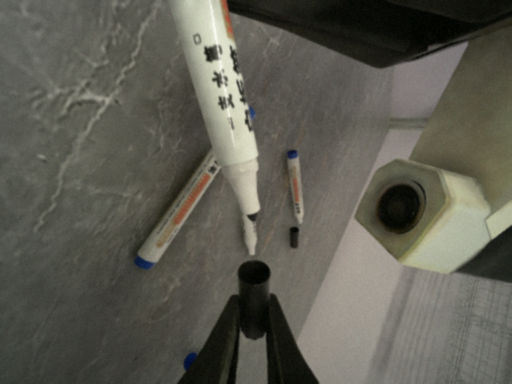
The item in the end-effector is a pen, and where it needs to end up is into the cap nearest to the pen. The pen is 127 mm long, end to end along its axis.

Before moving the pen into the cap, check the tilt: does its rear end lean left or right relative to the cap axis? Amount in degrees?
12 deg left
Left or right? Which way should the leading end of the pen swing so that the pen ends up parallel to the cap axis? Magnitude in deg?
12 deg left
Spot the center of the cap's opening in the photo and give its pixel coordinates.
(254, 271)
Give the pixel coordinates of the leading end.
(253, 221)
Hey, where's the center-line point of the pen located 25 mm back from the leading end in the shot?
(237, 155)
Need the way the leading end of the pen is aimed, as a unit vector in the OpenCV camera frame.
[0.21, 0.91, 0.36]
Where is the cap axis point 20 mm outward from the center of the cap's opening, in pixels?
(253, 231)
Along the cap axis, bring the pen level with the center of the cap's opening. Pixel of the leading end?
(254, 271)
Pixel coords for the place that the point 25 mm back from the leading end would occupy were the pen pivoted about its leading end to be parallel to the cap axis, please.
(253, 154)
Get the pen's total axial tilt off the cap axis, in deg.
12
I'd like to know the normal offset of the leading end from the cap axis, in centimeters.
0.00
